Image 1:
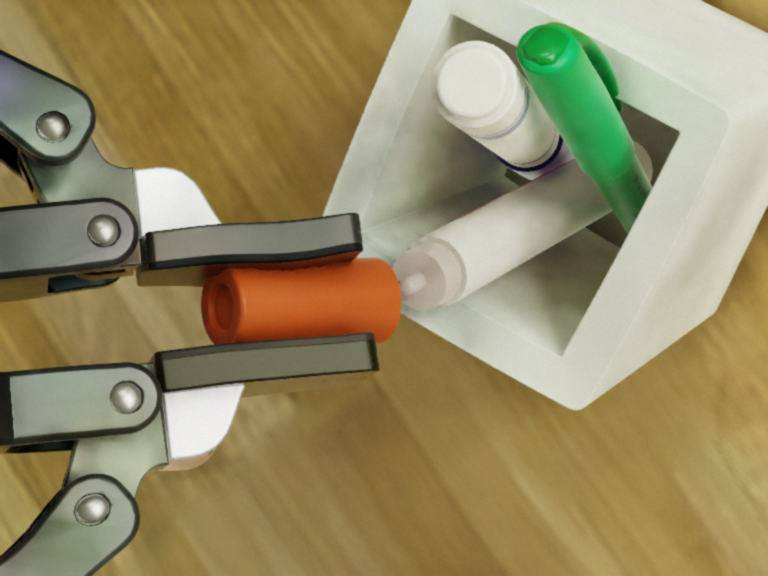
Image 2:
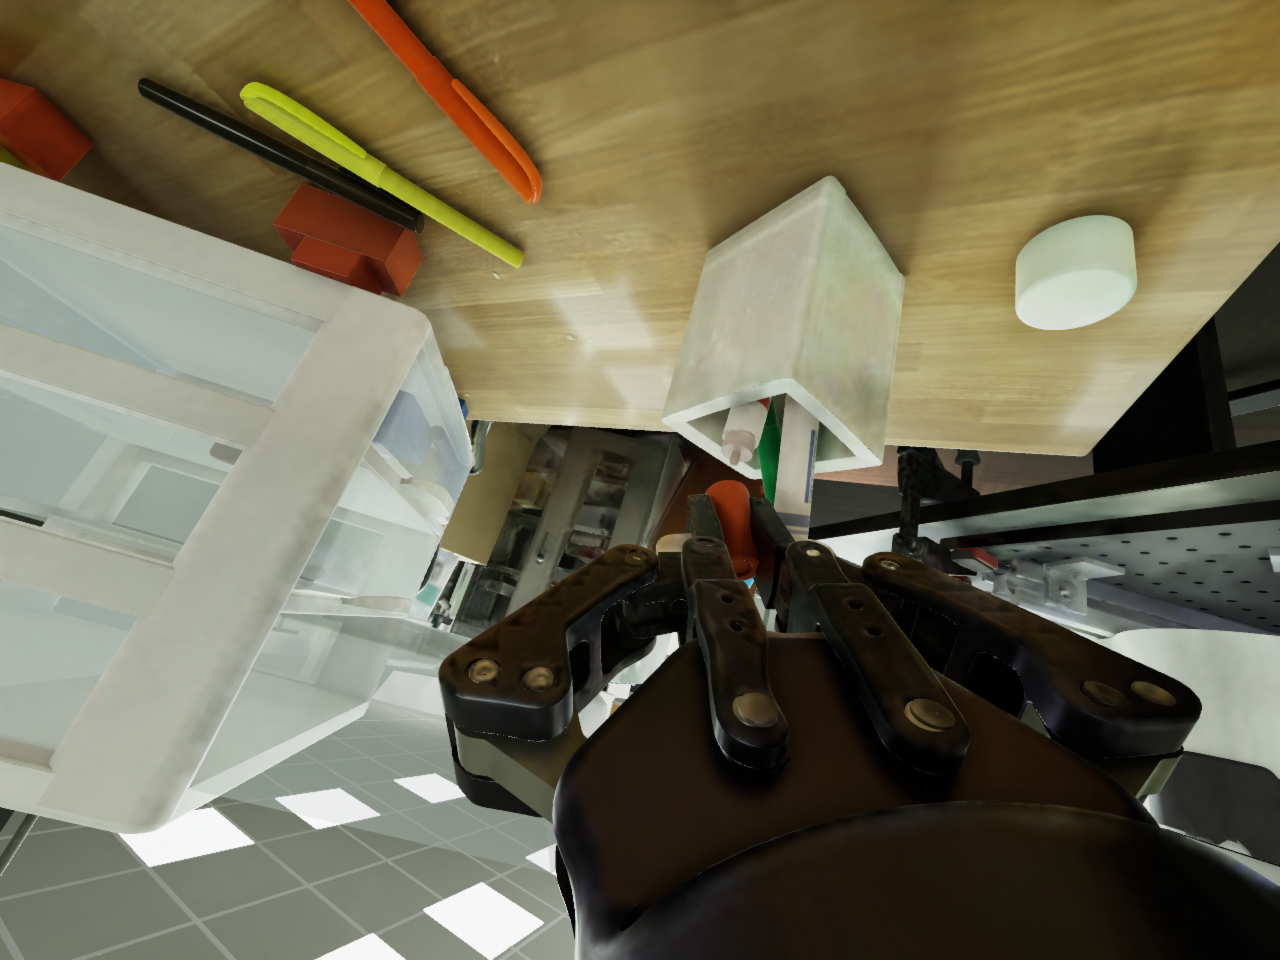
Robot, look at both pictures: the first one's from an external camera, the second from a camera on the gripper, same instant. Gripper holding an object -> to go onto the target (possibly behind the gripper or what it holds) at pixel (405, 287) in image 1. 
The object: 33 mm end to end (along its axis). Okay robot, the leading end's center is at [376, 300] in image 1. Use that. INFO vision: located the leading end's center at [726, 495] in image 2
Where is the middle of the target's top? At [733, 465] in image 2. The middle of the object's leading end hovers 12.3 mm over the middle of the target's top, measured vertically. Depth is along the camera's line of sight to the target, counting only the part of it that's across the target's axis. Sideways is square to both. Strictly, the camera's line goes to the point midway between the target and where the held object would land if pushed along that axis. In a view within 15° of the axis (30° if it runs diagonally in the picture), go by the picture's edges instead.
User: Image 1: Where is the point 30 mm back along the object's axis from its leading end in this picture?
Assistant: [234, 306]
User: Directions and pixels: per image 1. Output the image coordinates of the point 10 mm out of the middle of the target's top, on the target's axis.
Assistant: [383, 297]
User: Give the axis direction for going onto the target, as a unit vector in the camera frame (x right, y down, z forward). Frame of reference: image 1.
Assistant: [0.42, -0.19, 0.89]
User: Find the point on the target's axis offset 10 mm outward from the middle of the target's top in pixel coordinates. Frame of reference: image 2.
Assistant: [727, 489]
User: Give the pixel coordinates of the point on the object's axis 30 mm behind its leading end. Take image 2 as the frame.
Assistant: [737, 561]
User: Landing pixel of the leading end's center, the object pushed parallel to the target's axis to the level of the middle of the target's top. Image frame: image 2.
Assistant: [733, 465]
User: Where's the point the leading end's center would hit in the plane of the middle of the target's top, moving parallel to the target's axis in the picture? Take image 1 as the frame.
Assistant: [404, 287]
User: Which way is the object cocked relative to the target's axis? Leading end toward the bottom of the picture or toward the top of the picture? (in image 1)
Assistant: Down
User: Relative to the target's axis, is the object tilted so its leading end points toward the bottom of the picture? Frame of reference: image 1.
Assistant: Yes
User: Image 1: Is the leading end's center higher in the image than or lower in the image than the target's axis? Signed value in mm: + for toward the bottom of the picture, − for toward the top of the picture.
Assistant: 0.0
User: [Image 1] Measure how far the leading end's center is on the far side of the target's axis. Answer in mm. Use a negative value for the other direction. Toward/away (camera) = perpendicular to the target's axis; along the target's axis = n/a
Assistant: +0.2
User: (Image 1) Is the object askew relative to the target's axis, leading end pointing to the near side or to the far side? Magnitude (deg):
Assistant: Near side, 25.3°
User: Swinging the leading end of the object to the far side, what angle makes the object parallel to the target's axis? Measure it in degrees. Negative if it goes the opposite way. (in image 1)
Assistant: +25.3
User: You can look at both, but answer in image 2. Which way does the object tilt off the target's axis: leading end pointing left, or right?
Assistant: Left
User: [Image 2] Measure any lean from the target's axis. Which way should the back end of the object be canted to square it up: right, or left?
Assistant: It should be canted left.
